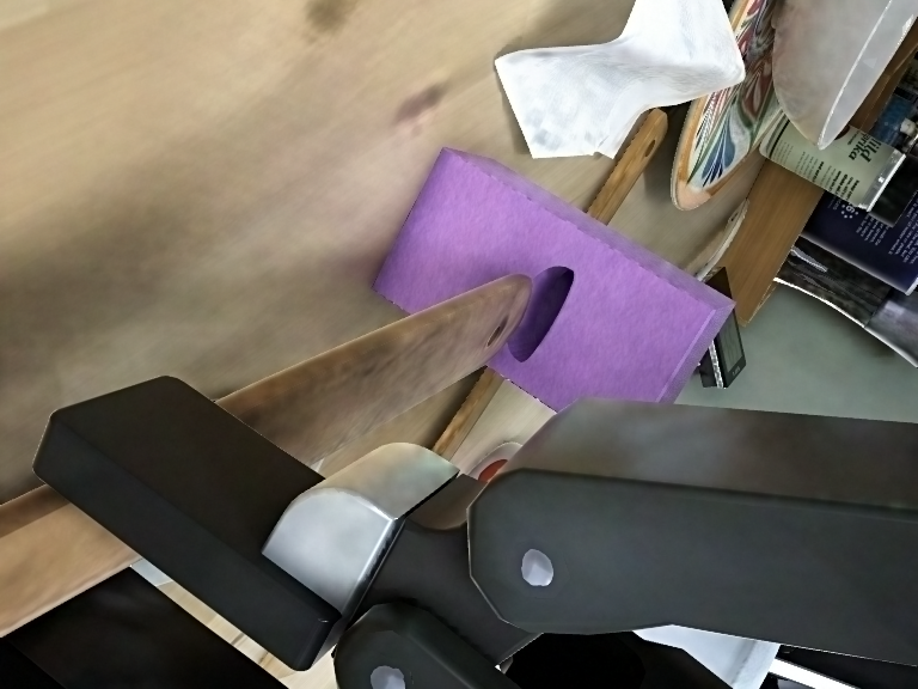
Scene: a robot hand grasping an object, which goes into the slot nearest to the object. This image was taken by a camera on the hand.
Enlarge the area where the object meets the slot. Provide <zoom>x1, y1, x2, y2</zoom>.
<zoom>330, 110, 670, 450</zoom>
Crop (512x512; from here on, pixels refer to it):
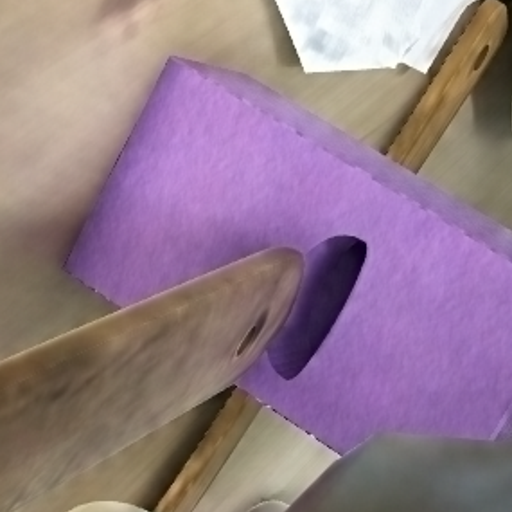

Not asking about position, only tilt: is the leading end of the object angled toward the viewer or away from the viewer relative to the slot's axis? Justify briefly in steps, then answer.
If it were straight, the object would be seen about 21° from end-on
It's seen about 19° from end-on
Its tail end leans 21 - 19 = 2° toward the viewer, so its leading end points away from the viewer
Answer: Away

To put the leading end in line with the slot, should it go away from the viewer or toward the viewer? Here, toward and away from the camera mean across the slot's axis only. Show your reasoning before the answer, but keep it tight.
Leading end at (263, 304), slot at (310, 302)
Gap along the axis ≈ 2.1 mm
Pushed straight in, it lands at (268, 303)
Its miss has a component of 41.9 px away from the viewer
Scale that way ≈ 5.17 px/mm
Offset = 41.9 / 5.17 = 8.1 mm
Answer: Toward

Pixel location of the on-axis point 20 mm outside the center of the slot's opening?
(272, 308)

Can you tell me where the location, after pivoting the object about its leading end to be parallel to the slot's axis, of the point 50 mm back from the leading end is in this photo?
(148, 322)
